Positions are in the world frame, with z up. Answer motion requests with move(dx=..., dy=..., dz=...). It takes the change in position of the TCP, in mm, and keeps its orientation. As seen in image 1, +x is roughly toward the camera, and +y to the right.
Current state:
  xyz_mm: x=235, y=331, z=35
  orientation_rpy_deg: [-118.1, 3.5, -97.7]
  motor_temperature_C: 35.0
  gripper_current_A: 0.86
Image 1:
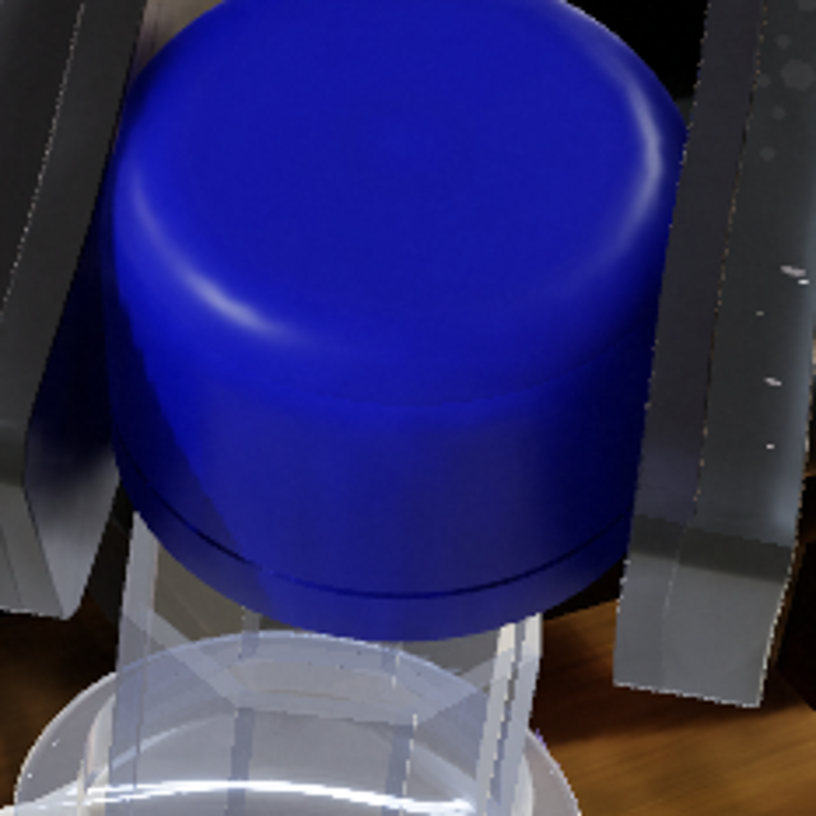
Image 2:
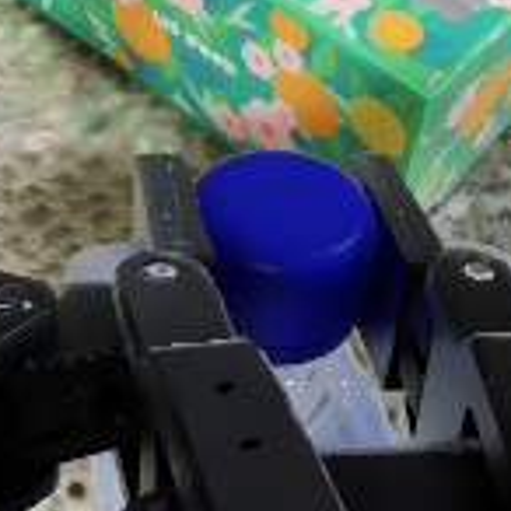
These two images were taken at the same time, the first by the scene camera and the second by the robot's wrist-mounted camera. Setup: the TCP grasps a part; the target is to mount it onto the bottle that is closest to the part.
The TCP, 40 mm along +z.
move(dx=0, dy=0, dz=40)
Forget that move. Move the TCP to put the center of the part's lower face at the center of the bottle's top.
move(dx=-1, dy=-2, dz=-12)
